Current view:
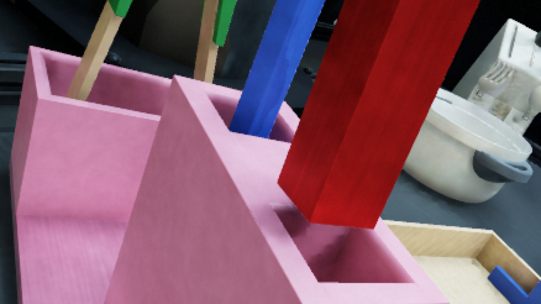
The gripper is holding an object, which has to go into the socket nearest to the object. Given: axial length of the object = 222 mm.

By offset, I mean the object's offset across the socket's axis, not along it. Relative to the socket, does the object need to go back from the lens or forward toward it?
Forward toward the lens, 1.3 mm.

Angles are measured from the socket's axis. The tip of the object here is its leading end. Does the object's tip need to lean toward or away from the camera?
It needs to lean away from the camera.

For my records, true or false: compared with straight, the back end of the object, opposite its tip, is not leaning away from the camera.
False
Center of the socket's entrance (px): (342, 242)
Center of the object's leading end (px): (324, 206)
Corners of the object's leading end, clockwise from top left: (275, 183), (337, 192), (374, 230), (308, 223)
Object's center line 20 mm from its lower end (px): (364, 110)
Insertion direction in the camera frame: [-0.42, 0.79, 0.44]
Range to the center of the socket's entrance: 10.3 cm
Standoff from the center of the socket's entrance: 4.5 mm
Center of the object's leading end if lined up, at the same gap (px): (351, 224)
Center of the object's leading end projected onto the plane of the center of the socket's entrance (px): (315, 224)
